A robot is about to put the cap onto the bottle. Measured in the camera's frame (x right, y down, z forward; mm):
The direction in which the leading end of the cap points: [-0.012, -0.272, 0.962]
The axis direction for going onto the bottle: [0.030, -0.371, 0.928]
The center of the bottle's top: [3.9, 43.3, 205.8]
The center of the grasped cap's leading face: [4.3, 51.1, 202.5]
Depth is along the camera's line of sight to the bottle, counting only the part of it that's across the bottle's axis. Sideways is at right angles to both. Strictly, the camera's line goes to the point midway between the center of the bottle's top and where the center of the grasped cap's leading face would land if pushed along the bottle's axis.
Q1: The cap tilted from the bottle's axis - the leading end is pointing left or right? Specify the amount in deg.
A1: Left, 2 deg

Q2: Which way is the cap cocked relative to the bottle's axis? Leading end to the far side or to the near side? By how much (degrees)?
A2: Far side, 6 deg

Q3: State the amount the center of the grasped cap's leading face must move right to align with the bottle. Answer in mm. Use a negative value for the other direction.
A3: -0.6

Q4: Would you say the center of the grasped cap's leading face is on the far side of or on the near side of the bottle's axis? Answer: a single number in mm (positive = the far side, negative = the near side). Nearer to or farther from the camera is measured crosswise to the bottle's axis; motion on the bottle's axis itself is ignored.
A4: 6.1
